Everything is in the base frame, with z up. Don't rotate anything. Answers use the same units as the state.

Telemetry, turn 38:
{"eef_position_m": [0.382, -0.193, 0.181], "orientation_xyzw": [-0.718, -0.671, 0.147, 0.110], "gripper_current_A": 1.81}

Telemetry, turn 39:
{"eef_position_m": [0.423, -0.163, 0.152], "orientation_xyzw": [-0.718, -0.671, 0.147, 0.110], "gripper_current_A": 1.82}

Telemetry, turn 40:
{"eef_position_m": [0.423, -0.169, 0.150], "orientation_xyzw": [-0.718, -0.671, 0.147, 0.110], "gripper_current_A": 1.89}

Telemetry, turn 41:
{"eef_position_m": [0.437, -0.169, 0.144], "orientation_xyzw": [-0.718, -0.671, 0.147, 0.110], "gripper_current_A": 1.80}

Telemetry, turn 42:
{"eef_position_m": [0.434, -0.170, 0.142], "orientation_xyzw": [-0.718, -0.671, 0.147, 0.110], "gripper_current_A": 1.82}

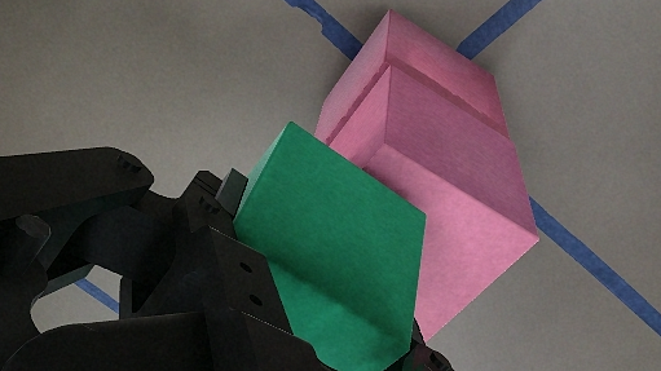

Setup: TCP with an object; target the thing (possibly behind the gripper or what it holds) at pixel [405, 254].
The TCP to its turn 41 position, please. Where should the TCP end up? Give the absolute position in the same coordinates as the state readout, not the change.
[0.437, -0.169, 0.144]

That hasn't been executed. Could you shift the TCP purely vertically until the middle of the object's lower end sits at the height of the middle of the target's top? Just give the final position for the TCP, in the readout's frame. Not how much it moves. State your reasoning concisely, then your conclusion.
Now at [0.434, -0.170, 0.142]
Move by [0.000, 0.000, -0.005]
x: 0.434 + 0.000 = 0.434
y: -0.170 + 0.000 = -0.170
z: 0.142 - 0.005 = 0.137
Final answer: [0.434, -0.170, 0.137]
